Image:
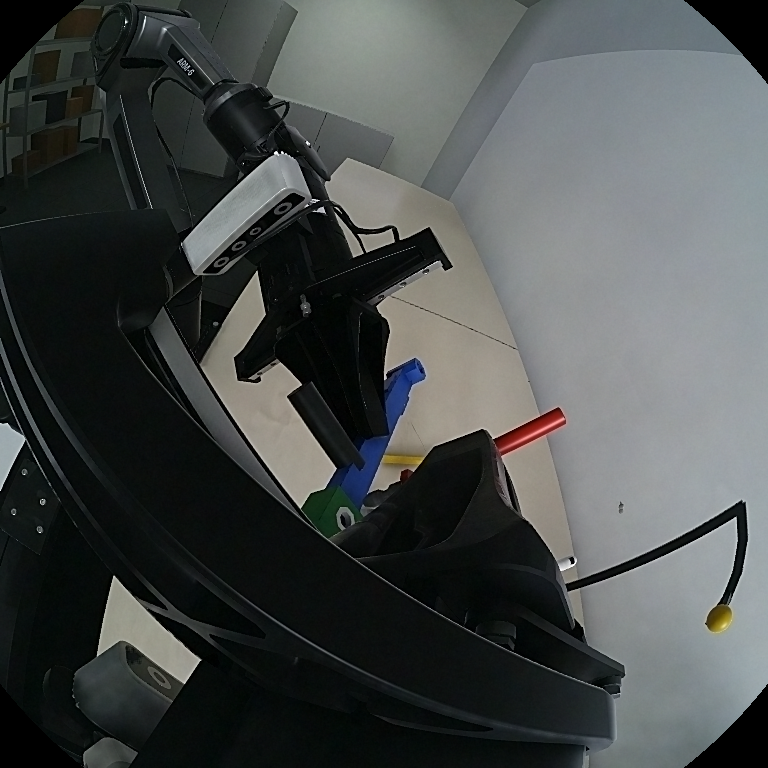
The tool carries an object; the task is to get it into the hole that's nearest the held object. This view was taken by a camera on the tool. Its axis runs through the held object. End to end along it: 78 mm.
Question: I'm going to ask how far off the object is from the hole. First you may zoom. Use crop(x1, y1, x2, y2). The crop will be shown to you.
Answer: crop(330, 430, 440, 540)
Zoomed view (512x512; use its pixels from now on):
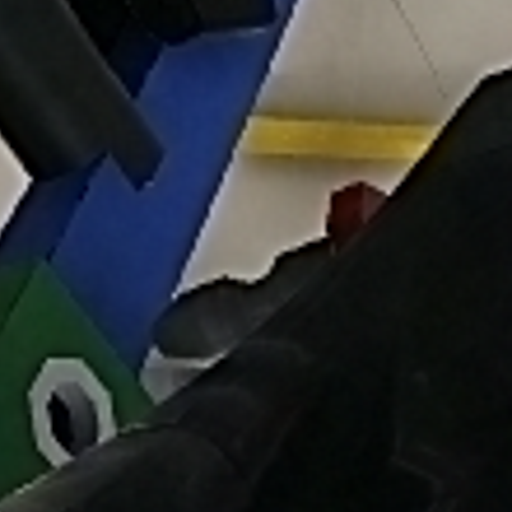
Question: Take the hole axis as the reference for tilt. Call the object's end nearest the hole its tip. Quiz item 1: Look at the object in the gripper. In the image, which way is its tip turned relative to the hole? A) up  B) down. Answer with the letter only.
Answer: B
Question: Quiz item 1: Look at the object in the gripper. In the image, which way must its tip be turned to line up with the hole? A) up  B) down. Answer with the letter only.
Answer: A
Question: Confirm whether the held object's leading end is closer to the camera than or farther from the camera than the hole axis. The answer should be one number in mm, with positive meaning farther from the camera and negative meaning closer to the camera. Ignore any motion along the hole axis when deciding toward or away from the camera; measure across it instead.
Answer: -2.0
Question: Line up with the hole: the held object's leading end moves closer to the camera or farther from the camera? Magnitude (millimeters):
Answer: 2.0 mm farther
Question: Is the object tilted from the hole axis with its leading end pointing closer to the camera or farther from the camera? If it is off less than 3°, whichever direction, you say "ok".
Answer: Closer
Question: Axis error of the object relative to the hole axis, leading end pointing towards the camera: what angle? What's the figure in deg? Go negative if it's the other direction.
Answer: 8
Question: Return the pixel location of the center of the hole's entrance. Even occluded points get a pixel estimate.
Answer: (73, 420)
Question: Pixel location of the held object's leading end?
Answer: (159, 339)
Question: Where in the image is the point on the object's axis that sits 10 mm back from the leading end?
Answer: (265, 300)
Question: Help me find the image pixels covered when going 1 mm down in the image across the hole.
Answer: 11.4
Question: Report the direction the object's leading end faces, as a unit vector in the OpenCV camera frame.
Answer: [-0.86, 0.44, 0.26]
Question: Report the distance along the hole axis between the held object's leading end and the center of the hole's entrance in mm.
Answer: 12.2 mm
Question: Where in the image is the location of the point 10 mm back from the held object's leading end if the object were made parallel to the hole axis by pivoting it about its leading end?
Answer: (261, 313)
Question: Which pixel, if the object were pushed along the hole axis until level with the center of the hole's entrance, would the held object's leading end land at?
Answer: (45, 367)
